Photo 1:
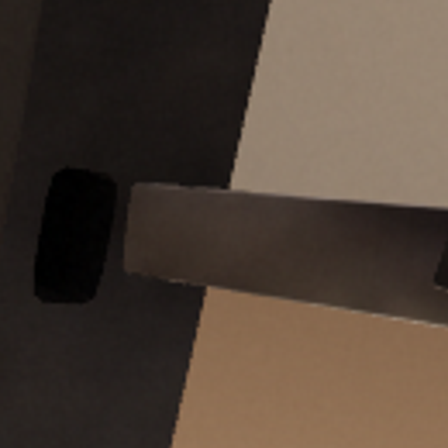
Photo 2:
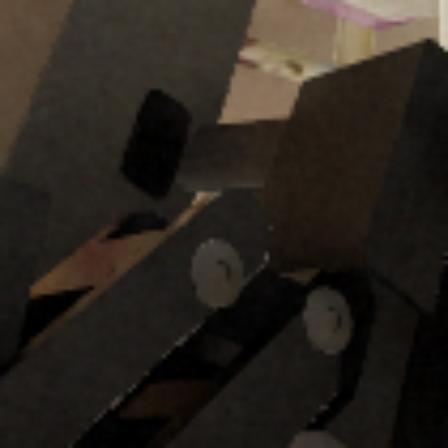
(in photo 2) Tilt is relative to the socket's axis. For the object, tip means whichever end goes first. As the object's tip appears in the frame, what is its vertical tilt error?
Tip tilted up

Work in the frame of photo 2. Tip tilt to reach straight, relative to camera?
9° toward the camera.

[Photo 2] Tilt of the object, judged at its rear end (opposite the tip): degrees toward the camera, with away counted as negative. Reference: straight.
9°

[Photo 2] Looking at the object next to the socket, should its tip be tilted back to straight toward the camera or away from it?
Its tip should be tilted back toward the camera.

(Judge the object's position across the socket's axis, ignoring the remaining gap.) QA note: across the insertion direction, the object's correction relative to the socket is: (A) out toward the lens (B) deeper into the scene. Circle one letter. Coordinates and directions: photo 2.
B

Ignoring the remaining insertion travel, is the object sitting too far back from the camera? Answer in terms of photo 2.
No.

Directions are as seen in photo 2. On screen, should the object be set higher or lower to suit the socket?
higher
